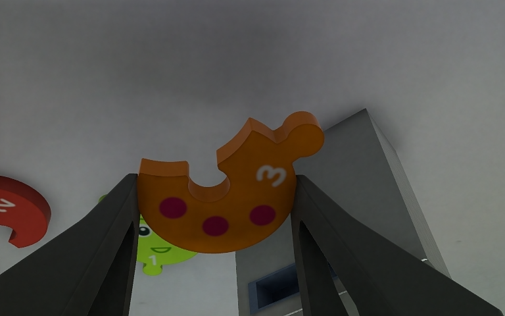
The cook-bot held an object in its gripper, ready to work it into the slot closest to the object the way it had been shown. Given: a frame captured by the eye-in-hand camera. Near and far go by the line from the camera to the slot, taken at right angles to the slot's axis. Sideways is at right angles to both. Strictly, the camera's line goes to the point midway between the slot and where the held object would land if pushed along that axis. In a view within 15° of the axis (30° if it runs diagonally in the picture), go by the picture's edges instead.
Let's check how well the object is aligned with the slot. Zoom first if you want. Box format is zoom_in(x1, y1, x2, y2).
zoom_in(100, 16, 400, 316)
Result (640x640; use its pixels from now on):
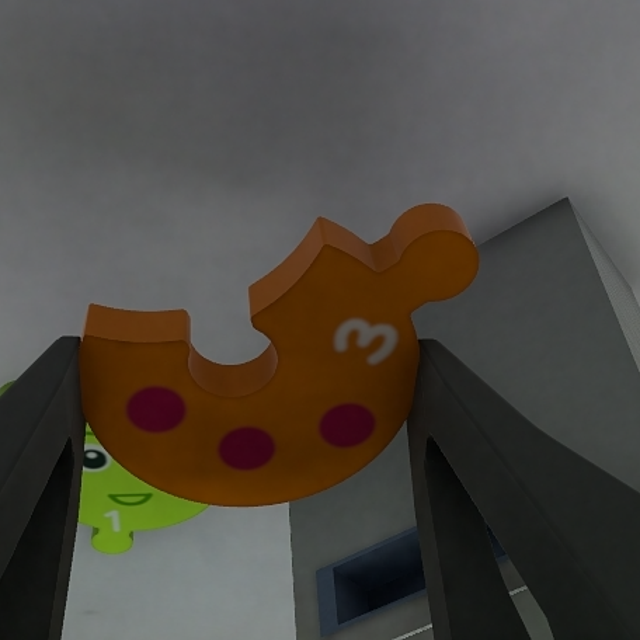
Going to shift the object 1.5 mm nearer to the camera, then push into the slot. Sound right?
Not yet. Swing the object's rear end 9° toward the bottom of the picture and 4° nearer to the camera, pivoting on its leading end. Roll it 8° clockwise, as seen from its rear end. Then make that move, and push it straight in.
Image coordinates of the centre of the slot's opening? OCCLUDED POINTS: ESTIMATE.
(439, 550)
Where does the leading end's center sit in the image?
(336, 466)
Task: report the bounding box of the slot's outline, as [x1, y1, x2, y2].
[332, 472, 563, 625]
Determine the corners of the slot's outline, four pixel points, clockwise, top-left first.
(332, 568), (546, 472), (563, 530), (337, 625)
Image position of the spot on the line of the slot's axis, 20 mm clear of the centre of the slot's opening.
(377, 500)
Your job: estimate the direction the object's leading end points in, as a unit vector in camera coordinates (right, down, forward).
[0.52, 0.69, 0.51]
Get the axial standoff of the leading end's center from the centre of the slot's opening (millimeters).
30.7 mm
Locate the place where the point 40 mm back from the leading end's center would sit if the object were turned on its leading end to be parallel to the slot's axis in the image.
(166, 330)
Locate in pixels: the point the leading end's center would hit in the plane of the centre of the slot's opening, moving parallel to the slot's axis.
(435, 545)
